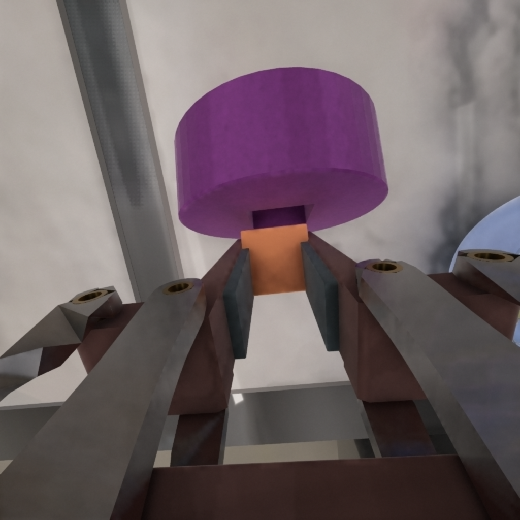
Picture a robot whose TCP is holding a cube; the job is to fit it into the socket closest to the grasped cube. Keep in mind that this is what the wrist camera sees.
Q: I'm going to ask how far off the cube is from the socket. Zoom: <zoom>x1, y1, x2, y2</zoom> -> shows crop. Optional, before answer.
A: <zoom>190, 130, 360, 300</zoom>
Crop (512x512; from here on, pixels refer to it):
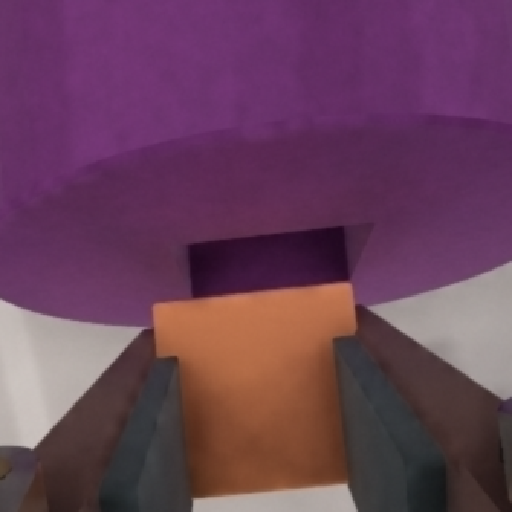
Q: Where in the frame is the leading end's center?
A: (250, 314)
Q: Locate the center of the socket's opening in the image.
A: (270, 265)
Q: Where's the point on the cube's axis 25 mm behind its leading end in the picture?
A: (267, 472)
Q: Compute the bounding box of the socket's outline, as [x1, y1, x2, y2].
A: [168, 221, 376, 297]
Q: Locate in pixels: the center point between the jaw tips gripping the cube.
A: (258, 383)
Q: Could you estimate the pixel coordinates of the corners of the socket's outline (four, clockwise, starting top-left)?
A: (168, 246), (376, 221), (349, 280), (192, 297)
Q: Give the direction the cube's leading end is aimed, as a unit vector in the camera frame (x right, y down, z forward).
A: [-0.10, -0.99, 0.10]
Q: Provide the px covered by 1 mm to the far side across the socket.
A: 1.7
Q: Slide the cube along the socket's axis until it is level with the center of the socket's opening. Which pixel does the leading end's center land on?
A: (245, 261)
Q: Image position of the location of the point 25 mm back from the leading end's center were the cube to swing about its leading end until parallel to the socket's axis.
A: (266, 472)
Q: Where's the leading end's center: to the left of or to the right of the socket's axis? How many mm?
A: left, 4.0 mm
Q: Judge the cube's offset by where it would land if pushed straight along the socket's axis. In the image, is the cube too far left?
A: Yes
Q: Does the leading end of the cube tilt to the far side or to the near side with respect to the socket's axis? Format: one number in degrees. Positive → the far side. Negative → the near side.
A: 0
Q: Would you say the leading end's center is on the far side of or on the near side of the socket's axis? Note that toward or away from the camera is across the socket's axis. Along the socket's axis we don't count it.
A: near side
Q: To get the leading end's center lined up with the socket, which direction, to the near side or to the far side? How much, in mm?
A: far side, 4.2 mm
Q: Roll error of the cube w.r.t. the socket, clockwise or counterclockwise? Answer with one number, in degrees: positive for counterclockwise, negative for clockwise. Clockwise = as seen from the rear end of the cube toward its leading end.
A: -2
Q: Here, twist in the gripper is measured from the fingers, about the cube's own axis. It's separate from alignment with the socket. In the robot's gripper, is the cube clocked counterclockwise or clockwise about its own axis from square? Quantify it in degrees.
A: clockwise, 2 deg
